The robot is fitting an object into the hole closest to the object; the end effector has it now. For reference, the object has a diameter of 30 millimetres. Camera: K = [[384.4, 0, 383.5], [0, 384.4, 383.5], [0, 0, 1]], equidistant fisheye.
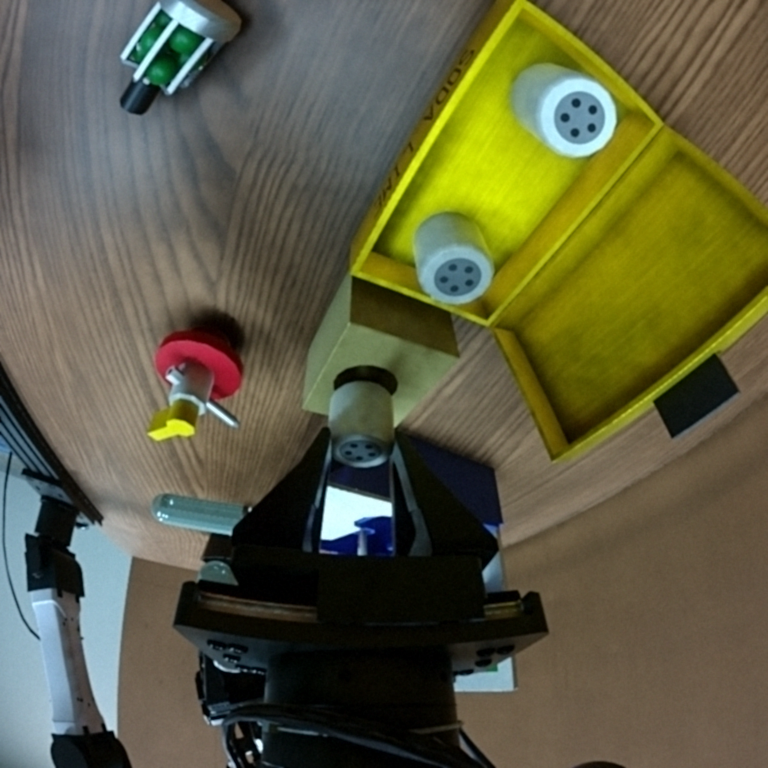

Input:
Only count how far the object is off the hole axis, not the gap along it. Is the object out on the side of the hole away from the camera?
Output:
Yes
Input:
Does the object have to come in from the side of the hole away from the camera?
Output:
Yes
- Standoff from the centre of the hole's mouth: 3.1 mm
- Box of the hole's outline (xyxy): [333, 365, 397, 404]
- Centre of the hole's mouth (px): (365, 386)
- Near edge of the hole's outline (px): (365, 364)
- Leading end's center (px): (362, 399)
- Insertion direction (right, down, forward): [-0.03, -0.79, 0.61]
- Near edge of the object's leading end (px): (362, 379)
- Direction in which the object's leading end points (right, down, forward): [-0.01, -0.74, 0.67]
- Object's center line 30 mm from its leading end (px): (360, 451)
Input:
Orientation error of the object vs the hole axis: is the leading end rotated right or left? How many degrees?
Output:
Right, 1°
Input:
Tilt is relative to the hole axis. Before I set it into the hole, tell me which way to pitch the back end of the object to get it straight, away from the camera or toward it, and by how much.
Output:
Away from the camera by 5°
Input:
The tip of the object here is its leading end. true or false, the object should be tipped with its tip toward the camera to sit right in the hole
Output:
true
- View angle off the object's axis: 50°
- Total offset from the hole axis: 7.2 mm
